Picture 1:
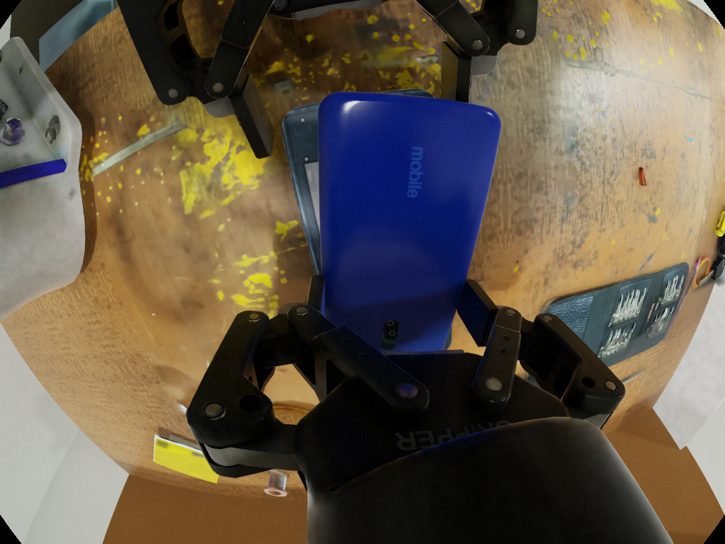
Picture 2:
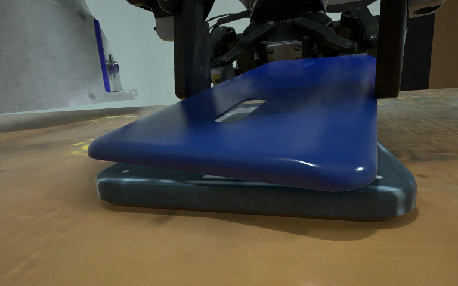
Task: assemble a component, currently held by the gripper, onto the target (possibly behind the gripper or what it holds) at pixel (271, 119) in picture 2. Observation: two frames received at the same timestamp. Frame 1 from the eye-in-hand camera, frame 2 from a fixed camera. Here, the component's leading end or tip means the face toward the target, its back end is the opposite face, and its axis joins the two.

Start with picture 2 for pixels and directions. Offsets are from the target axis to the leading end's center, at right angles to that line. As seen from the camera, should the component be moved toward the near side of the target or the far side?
far
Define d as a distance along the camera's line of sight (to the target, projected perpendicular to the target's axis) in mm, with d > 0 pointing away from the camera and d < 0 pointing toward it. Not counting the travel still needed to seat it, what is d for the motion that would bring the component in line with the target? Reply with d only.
3
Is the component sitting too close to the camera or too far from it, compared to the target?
Too close
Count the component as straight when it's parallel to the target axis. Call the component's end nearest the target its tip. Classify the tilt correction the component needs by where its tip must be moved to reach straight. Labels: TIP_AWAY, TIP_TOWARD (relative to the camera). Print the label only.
TIP_TOWARD
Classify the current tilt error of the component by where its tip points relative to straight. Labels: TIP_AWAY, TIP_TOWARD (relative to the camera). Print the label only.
TIP_AWAY
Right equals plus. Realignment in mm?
-7 mm
